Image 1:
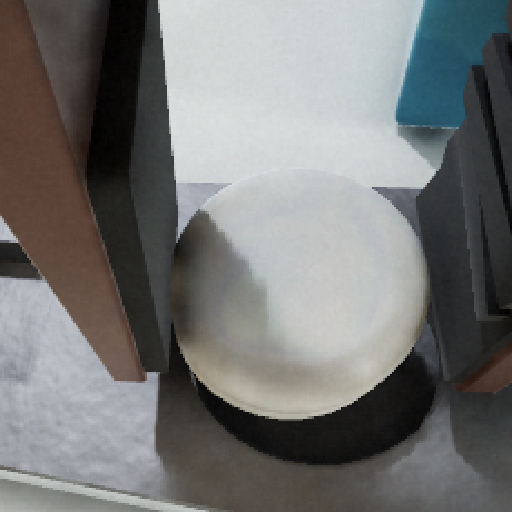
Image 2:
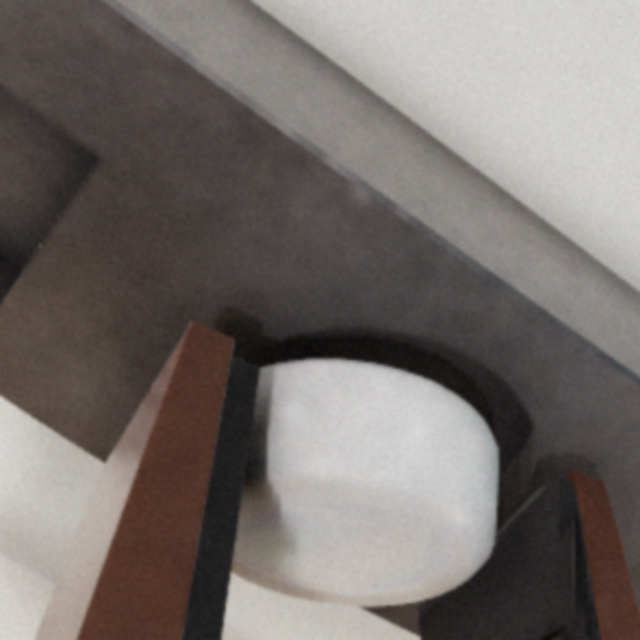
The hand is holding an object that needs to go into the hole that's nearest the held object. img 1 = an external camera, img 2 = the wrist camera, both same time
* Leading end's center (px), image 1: (284, 308)
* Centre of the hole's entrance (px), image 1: (312, 338)
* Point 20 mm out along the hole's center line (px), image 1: (323, 266)
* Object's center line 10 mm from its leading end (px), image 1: (293, 282)
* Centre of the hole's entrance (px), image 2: (371, 452)
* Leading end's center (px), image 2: (348, 448)
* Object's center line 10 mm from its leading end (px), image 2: (337, 530)
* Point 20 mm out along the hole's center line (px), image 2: (347, 597)
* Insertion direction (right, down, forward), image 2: [0.13, -0.46, 0.88]
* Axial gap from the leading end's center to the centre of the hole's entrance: 0.39 cm
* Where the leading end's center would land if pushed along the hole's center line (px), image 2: (353, 422)
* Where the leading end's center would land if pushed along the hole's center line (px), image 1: (283, 320)
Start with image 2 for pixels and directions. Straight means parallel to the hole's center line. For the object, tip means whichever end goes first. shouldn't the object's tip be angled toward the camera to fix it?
no
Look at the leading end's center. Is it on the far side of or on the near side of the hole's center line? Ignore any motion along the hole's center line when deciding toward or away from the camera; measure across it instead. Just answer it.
Near side
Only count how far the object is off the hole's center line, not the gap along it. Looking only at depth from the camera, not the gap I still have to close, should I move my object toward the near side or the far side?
Toward the far side.
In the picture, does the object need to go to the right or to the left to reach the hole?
It needs to go to the right.
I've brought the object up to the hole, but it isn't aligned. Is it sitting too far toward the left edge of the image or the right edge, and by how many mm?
The left edge, 2.5 mm
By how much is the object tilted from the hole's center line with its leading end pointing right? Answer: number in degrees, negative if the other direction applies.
-2
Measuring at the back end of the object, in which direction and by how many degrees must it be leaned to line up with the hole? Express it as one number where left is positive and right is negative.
+2°
